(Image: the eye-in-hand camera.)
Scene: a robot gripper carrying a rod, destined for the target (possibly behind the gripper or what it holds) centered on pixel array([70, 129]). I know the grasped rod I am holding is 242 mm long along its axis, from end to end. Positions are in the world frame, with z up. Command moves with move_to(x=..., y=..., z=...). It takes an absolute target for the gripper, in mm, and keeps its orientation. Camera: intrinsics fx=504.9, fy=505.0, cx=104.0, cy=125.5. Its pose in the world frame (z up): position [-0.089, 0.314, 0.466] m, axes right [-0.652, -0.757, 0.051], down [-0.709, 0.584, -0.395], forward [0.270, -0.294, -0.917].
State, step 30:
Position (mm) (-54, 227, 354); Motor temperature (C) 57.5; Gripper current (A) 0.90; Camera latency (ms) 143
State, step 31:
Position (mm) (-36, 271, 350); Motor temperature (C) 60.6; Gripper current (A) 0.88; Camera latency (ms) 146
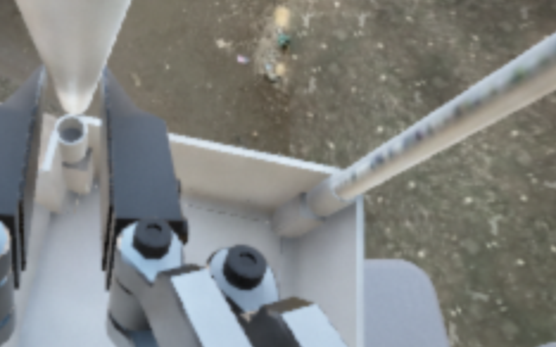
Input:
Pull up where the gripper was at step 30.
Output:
(-54, 227, 354)
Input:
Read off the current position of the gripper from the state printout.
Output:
(-36, 271, 350)
